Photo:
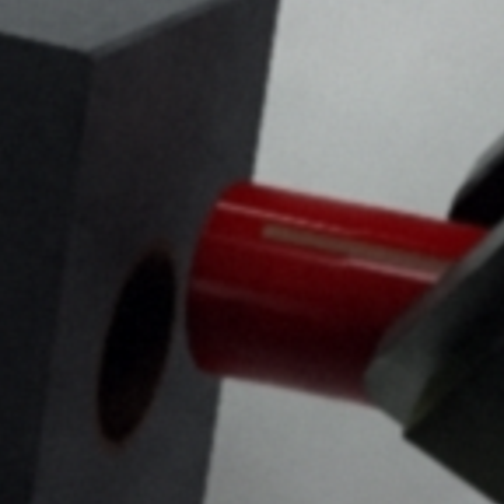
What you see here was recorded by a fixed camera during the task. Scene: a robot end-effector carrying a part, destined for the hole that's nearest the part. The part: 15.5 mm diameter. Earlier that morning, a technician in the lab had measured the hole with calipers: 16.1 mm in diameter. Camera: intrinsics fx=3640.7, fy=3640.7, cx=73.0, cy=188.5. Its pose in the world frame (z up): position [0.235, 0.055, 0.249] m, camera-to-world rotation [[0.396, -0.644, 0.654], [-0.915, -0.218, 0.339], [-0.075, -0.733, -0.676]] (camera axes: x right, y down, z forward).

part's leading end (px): x=222, y=277
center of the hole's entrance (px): x=137, y=345
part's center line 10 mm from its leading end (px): x=340, y=300
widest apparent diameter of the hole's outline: 200 px
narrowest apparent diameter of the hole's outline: 63 px
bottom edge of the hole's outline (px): x=113, y=443
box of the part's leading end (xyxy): [183, 181, 260, 372]
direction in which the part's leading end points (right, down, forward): [-0.90, -0.18, 0.39]
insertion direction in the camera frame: [-0.92, -0.22, 0.34]
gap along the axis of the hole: 7 mm
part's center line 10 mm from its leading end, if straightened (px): x=341, y=306
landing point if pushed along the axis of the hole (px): x=141, y=257

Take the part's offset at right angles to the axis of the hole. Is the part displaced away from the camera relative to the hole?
No

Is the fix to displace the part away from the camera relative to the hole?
Yes

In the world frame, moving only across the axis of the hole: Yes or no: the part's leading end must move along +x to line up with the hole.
no

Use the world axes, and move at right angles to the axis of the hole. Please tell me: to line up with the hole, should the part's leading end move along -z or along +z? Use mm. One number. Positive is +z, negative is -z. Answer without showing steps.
-8

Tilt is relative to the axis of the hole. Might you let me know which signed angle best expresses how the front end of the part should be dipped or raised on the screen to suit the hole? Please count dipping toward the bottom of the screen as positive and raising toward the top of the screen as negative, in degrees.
-2°

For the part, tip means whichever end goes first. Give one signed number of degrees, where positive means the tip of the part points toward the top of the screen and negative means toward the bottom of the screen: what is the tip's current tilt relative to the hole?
-2

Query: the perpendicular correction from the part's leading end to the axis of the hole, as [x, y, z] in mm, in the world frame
[-2.2, 0.0, -8.0]

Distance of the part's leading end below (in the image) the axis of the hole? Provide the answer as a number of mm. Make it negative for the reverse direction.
-7

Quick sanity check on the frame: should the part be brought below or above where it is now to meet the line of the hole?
Below

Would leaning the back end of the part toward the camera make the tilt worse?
Yes

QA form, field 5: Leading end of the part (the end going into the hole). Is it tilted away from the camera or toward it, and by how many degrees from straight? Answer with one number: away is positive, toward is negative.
3°

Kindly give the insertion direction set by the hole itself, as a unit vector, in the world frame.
[0.00, 1.00, 0.00]
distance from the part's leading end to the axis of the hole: 8 mm
